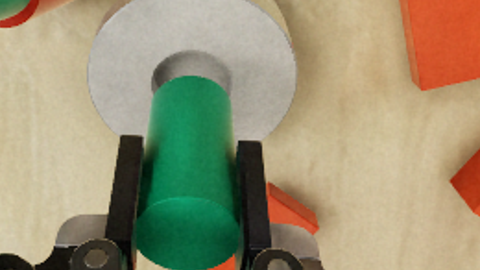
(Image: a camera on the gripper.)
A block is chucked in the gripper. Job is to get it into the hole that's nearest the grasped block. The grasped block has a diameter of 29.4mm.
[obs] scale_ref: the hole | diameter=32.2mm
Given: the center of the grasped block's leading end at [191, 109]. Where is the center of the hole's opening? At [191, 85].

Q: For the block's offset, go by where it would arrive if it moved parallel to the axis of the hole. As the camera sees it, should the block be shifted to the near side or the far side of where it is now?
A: the far side
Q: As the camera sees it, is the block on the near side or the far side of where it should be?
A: the near side
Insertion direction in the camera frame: [0.03, -0.61, 0.79]
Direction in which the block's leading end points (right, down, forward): [0.04, -0.58, 0.81]
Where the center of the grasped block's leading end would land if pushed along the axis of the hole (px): [191, 77]
